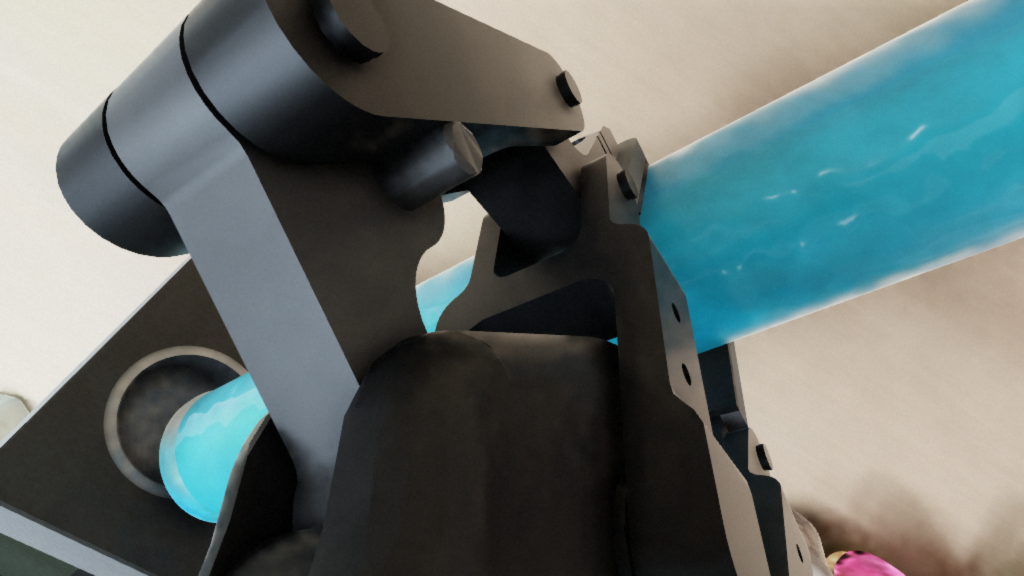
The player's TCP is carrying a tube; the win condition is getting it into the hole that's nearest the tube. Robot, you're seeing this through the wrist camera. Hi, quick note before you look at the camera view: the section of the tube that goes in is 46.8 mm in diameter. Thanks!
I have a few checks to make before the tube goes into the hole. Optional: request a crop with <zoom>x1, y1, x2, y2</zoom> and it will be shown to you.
<zoom>0, 186, 390, 576</zoom>
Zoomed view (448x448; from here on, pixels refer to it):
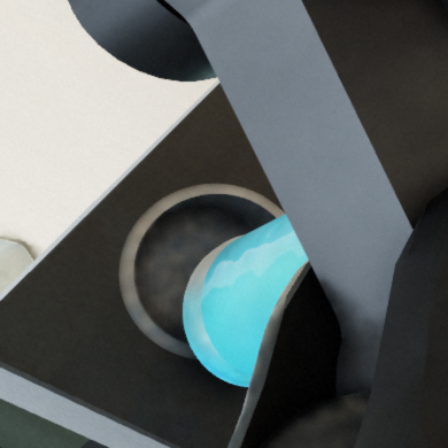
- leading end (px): (256, 309)
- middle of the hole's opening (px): (223, 267)
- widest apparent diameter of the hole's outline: 164 px
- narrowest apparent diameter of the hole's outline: 153 px
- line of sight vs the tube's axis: 36°
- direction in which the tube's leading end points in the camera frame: [-0.83, 0.40, 0.39]
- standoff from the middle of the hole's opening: 4.4 mm
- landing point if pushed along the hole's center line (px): (249, 312)
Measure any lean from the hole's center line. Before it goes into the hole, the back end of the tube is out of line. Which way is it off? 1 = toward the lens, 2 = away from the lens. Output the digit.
2
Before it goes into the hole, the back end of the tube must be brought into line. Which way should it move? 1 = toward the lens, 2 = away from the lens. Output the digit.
1
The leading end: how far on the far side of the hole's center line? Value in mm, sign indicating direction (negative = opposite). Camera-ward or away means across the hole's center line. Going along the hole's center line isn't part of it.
+1.1
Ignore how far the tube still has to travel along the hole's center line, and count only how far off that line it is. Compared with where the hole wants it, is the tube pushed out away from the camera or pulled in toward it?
Pushed out
